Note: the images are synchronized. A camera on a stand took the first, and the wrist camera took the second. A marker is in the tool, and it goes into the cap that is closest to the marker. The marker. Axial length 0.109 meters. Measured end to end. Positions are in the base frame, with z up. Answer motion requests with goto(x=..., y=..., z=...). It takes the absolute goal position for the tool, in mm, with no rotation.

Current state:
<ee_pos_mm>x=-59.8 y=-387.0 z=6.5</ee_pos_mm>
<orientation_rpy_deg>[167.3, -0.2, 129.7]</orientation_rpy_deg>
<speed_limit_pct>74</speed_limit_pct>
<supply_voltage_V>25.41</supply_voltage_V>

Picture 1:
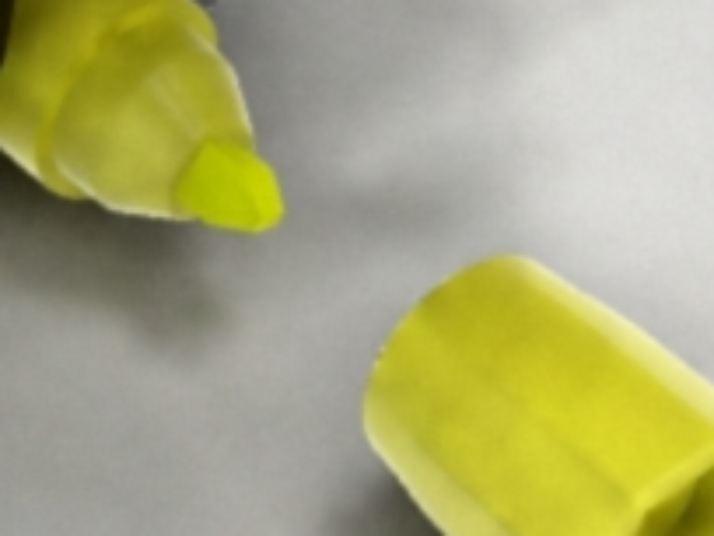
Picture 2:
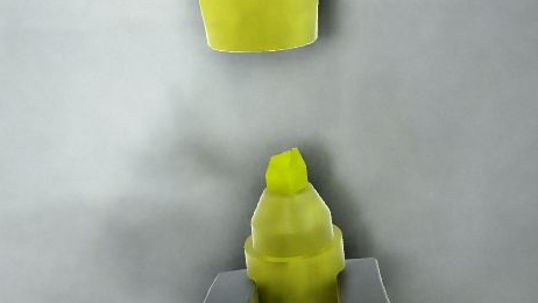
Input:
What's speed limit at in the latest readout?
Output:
74%
